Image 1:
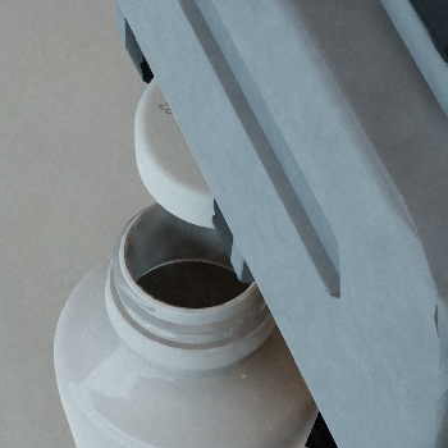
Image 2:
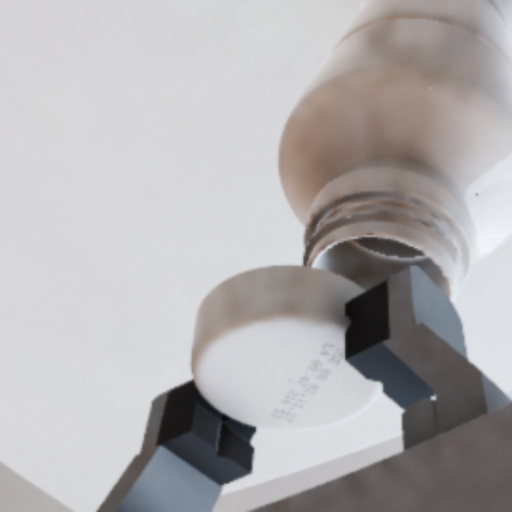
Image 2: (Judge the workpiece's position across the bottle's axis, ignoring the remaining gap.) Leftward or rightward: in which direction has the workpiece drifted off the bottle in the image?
Leftward
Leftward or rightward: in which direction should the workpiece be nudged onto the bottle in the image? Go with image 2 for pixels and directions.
Rightward
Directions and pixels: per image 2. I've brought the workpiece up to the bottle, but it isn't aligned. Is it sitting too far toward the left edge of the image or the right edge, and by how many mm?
The left edge, 15.7 mm
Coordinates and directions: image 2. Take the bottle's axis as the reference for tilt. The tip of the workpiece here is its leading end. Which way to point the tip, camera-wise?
Toward the camera.
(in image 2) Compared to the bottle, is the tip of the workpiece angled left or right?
Left.
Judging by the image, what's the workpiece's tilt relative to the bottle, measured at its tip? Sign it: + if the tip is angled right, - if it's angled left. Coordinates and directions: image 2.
-12°
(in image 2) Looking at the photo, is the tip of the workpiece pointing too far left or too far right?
It's pointing too far left.
